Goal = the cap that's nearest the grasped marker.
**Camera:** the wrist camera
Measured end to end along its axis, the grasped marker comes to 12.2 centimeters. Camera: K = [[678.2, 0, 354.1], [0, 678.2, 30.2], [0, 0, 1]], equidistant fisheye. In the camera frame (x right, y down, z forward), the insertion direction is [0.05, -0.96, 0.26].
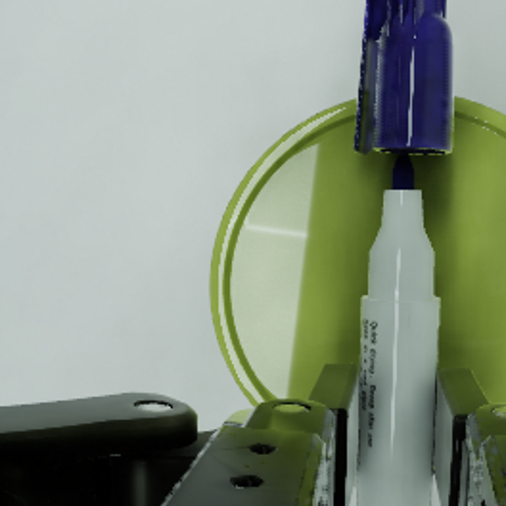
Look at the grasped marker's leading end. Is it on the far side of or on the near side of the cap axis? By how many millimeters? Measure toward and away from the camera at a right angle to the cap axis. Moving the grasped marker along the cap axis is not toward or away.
Can't tell exactly from this view: probably between 9.0 mm to the near side and 9.0 mm to the far side. I'd look again from closer, or from another side.
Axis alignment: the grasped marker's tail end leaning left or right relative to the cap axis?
right
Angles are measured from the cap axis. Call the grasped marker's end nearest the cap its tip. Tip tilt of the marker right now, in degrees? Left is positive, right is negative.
+2°
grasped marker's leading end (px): (403, 152)
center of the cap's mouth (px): (412, 151)
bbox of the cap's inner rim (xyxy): [379, 147, 446, 154]
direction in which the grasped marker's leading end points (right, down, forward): [0.03, -0.96, 0.28]
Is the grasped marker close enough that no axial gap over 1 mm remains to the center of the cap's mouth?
yes
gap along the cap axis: 0.4 mm
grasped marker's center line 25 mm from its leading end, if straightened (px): (397, 279)
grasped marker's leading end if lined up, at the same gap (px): (412, 153)
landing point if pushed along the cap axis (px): (403, 150)
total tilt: 2°
